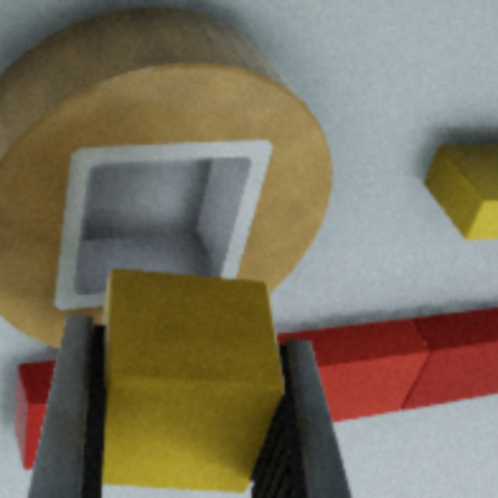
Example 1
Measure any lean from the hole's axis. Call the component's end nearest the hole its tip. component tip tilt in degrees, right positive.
13
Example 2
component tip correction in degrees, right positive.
-13
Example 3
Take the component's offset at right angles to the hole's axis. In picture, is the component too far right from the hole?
No
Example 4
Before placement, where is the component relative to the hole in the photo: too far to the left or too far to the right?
It's too far to the left.
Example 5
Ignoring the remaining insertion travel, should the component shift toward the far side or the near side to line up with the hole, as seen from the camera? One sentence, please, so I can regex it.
It should shift toward the near side.
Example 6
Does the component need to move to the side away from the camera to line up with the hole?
No
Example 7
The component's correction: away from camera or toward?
Toward the camera.
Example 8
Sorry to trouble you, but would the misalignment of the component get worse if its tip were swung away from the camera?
Yes
